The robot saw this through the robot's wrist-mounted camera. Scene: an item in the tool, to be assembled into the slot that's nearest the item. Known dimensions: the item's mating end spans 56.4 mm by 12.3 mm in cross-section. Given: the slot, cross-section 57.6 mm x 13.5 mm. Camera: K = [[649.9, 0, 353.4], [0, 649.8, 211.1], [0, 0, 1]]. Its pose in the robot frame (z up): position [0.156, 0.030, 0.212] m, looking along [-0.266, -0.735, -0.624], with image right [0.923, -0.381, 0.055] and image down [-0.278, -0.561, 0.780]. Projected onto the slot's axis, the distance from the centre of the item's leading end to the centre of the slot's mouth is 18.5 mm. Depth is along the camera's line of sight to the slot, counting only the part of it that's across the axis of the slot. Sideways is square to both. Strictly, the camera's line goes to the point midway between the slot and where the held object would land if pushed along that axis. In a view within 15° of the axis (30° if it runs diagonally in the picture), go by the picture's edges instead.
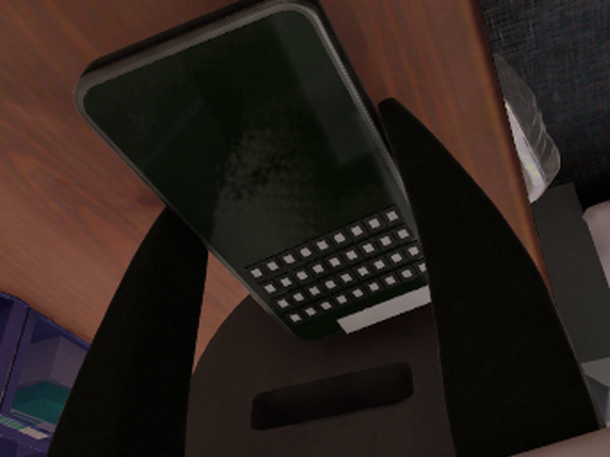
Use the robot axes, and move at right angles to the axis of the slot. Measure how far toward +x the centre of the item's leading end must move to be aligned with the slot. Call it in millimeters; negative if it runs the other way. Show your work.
Move to the right ≈ -31.0 mm, along [0.81, 0.00, -0.58]
Move further from the camera ≈ 2.2 mm, along [-0.58, 0.00, -0.81]
x: -31.0 × 0.81 + 2.2 × -0.58 = -26.4 mm
=> -26.4

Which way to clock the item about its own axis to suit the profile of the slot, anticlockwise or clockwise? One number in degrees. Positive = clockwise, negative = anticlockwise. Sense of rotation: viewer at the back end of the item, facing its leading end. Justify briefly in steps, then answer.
Across its leading end, its midline runs from (314, 334) to (450, 280)
Matched to the slot, that would run from (314, 329) to (451, 286)
So it's rolled about 6° anticlockwise
=> 6

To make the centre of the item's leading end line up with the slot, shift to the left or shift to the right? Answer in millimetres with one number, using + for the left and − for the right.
31.0

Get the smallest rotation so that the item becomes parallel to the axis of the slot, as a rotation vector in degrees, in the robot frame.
[11, 0, -5]

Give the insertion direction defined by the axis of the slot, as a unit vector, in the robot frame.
[0.00, -1.00, 0.00]

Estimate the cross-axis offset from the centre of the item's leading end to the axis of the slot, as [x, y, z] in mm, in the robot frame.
[-26.4, 0.0, 16.3]

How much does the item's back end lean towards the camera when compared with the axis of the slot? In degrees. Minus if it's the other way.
-11
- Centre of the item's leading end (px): (380, 308)
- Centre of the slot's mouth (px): (329, 396)
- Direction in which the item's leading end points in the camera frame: [0.46, 0.67, 0.58]
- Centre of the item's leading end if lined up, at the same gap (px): (304, 375)
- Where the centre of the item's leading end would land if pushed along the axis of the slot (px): (400, 333)
